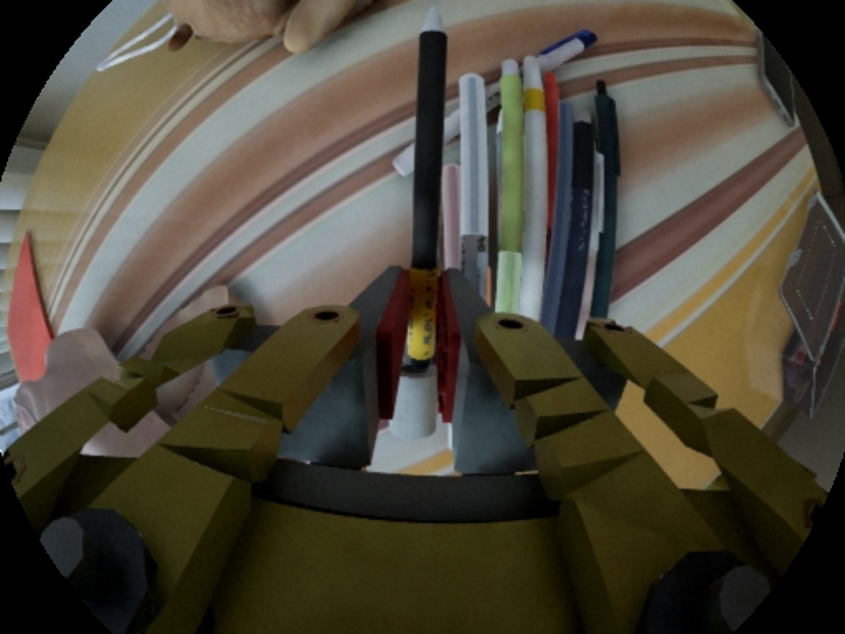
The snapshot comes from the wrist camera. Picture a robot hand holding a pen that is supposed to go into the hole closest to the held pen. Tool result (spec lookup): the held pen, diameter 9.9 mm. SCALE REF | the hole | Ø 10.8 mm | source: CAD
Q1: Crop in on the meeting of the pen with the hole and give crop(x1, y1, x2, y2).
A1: crop(330, 240, 500, 410)
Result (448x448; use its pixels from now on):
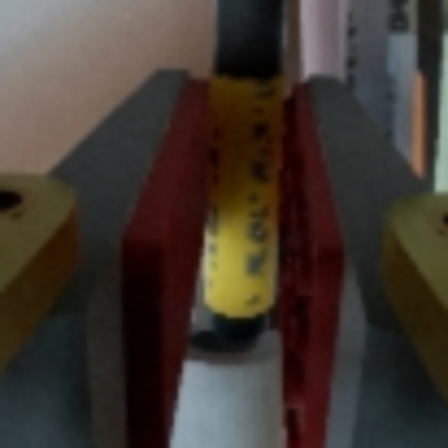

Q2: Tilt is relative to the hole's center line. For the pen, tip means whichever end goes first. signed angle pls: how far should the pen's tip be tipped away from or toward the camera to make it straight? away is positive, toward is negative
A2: -16°

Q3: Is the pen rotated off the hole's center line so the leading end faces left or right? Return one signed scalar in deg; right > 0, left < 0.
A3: 0
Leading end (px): [237, 329]
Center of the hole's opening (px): [222, 341]
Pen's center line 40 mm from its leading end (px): [247, 74]
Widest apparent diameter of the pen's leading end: 59 px
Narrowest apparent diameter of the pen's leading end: 33 px
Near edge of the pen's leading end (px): [237, 347]
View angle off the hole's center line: 71 deg
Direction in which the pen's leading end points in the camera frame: [-0.04, 0.90, 0.43]
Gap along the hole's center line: 1.3 mm
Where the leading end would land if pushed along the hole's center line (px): [237, 338]
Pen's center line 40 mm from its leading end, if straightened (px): [248, 62]
